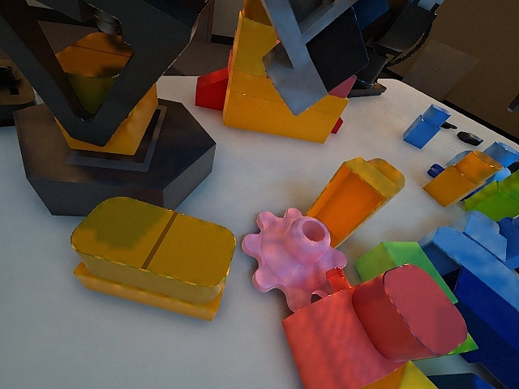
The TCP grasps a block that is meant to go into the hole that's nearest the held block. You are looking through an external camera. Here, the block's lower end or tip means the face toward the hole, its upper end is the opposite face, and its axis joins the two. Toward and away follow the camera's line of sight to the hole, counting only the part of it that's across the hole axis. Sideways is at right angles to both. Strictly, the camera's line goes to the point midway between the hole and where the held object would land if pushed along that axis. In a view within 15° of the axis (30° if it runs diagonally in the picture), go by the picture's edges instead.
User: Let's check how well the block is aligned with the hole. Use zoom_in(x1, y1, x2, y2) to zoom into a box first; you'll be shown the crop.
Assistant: zoom_in(20, 10, 190, 180)
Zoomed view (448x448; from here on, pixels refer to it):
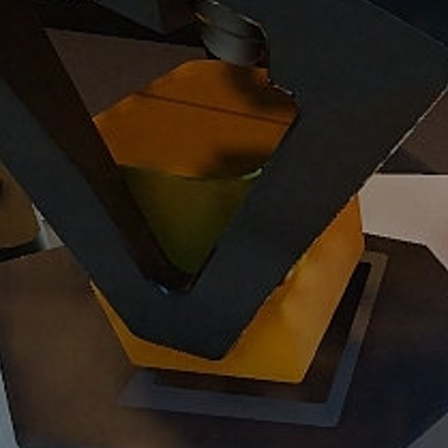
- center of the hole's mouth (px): (281, 313)
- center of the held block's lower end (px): (268, 295)
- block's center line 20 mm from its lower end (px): (246, 212)
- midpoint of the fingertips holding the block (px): (247, 261)
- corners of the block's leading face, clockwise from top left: (243, 226), (366, 246), (301, 384), (129, 365)
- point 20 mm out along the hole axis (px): (267, 234)
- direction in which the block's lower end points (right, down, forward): [-0.23, 0.65, 0.72]
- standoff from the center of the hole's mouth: 4.1 mm
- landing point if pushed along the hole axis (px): (271, 310)
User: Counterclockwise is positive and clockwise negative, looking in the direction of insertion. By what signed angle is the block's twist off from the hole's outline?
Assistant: -3°
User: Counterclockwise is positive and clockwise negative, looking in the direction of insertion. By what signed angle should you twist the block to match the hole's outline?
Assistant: +3°
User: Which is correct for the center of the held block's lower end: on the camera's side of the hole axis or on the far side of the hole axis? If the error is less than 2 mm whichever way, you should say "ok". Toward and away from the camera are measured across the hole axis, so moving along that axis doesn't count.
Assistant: ok
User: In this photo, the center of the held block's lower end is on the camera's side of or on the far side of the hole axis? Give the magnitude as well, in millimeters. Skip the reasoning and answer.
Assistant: 1.2 mm to the far side
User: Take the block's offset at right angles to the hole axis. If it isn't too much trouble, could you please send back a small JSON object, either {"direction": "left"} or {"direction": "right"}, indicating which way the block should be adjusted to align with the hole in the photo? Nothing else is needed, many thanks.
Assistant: {"direction": "right"}
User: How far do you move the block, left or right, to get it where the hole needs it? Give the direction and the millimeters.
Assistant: 2.0 mm right
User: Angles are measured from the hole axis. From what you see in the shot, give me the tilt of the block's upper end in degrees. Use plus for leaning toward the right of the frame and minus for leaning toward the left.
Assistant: -3°
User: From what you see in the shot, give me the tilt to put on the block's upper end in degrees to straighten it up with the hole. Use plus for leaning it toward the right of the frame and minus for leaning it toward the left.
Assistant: 3°
